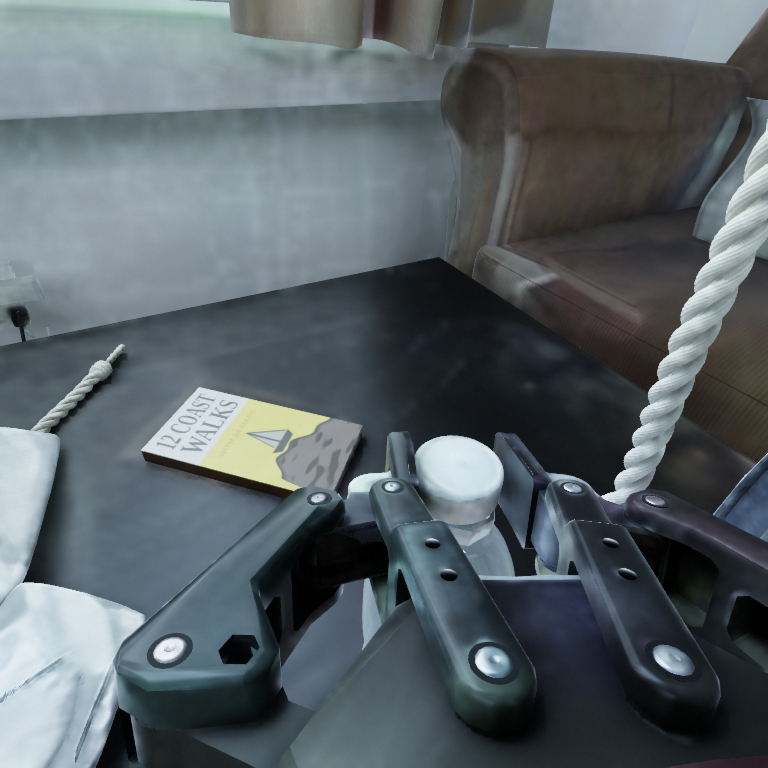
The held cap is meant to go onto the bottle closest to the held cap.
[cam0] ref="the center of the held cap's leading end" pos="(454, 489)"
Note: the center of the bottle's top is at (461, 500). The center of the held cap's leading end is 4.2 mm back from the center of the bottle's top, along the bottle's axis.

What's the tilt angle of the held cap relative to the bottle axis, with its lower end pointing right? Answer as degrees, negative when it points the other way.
+2
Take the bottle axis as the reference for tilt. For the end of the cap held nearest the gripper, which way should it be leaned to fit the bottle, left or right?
right
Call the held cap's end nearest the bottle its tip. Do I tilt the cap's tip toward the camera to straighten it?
No.
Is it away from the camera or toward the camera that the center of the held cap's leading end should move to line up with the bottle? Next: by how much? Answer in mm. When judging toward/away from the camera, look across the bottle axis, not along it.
Toward, 0.4 mm
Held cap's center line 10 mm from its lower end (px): (457, 468)
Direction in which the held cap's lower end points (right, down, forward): [-0.03, 0.81, 0.59]
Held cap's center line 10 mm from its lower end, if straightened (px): (458, 469)
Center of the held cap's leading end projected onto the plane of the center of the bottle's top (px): (452, 497)
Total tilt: 3°
